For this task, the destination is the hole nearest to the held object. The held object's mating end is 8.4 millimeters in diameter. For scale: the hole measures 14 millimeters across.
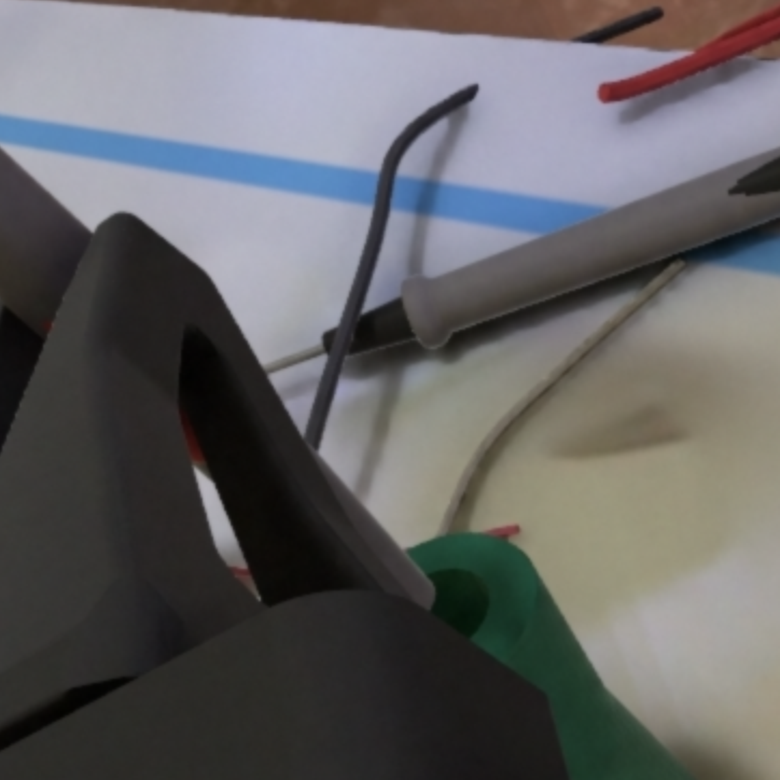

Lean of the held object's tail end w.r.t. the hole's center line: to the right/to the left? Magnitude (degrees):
12 degrees left
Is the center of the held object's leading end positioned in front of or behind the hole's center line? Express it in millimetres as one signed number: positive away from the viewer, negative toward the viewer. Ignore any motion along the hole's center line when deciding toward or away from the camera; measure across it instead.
-5.2
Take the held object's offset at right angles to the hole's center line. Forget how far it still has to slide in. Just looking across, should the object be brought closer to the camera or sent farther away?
farther away
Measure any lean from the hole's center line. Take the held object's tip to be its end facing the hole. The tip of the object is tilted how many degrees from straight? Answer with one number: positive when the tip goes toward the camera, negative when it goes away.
-2°
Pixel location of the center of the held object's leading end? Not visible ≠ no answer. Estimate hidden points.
[415, 603]
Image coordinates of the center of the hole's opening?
[435, 613]
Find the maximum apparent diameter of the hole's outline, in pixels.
116
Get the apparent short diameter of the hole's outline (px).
79
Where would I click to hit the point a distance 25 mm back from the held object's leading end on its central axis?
[284, 483]
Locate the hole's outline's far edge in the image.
[414, 580]
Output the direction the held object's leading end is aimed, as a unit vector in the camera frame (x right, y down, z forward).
[0.63, 0.63, 0.45]
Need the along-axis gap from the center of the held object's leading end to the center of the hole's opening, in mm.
7.4
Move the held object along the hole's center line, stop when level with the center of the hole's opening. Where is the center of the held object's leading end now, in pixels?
[442, 644]
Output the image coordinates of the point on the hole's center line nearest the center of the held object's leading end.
[409, 572]
